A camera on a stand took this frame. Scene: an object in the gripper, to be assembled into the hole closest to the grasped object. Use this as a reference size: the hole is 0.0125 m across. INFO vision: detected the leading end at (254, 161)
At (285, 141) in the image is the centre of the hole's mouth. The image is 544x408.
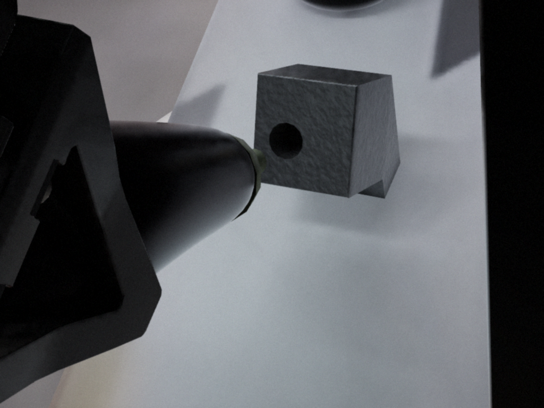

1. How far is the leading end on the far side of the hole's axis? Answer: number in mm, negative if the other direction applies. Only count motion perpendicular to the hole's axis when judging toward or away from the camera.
1.2

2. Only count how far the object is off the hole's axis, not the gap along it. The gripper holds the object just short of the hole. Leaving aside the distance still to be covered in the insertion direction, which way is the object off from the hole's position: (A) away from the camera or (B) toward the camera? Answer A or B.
A

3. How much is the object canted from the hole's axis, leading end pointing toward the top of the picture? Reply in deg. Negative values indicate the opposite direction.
1

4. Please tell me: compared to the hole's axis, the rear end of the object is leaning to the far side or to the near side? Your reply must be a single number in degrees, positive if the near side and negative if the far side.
-1

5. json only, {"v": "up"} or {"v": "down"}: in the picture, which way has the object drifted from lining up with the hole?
{"v": "down"}

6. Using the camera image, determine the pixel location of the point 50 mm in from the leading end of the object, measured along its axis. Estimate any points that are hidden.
(171, 197)

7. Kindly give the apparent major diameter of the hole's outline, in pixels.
37 px

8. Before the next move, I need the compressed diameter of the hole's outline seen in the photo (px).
33 px

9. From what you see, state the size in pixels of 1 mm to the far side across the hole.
2.7

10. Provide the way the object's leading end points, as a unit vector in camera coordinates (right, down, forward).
[0.45, -0.23, 0.87]

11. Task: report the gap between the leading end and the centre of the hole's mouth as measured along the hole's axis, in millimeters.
23.0 mm

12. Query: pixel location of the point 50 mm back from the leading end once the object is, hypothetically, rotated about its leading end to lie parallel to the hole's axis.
(173, 193)
